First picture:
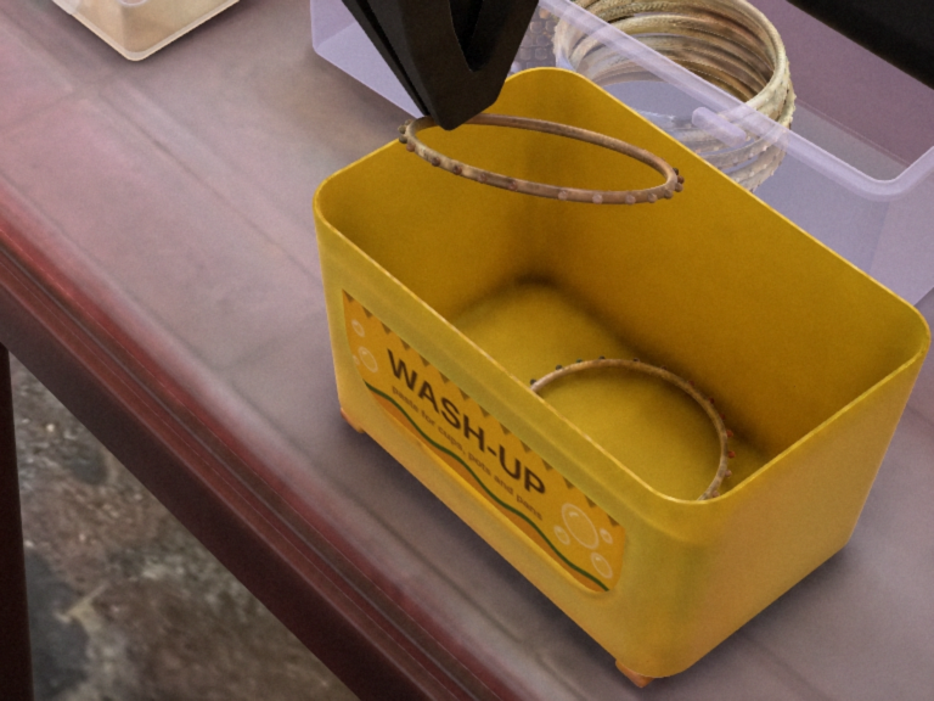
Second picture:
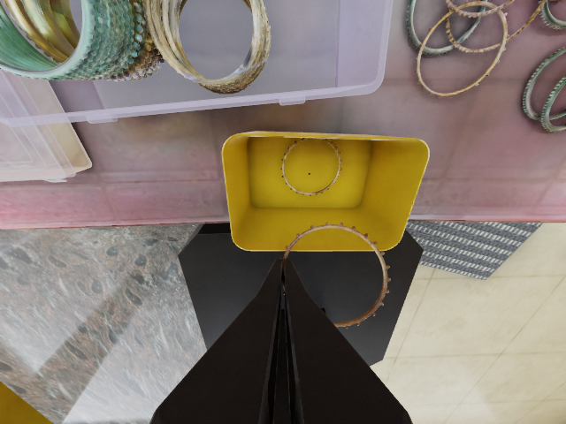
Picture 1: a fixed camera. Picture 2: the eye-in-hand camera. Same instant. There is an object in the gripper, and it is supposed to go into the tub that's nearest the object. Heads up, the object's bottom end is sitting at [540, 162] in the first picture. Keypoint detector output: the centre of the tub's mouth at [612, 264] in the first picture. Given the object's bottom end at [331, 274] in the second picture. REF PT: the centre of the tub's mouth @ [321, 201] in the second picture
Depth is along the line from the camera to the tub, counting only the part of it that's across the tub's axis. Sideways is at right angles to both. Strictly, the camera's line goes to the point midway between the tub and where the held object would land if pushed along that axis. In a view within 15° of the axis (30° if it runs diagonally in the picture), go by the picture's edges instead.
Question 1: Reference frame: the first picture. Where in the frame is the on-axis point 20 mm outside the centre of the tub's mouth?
[620, 196]
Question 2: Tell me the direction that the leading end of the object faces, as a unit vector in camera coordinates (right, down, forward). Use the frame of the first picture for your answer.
[-0.17, 0.93, 0.33]
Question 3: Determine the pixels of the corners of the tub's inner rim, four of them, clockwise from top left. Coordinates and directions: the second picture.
[222, 135], [433, 140], [395, 249], [234, 248]
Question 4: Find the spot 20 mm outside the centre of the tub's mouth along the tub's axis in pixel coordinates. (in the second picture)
[328, 214]
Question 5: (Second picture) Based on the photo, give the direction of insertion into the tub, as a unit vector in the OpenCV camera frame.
[-0.02, -0.45, 0.89]
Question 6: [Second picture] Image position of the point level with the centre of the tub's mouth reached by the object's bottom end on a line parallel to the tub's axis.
[317, 232]
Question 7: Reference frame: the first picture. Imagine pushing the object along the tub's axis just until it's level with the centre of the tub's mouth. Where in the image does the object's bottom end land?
[529, 314]
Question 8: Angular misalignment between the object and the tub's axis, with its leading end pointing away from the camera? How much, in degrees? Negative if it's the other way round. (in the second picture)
27
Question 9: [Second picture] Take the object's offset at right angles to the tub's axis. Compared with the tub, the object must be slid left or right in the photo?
Right
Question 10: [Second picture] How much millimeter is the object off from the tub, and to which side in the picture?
10.7 mm to the left
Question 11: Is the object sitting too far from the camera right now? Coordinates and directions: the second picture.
Yes
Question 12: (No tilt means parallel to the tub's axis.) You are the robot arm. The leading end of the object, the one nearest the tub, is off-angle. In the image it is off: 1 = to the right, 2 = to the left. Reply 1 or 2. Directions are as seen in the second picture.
1
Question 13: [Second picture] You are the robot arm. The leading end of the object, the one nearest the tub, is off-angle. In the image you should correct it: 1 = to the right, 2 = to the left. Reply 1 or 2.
2
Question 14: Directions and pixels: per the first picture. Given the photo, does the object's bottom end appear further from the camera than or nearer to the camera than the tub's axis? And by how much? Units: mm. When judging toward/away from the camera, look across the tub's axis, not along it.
nearer, 18.0 mm
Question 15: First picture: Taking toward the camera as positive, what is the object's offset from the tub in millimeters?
18.0 mm
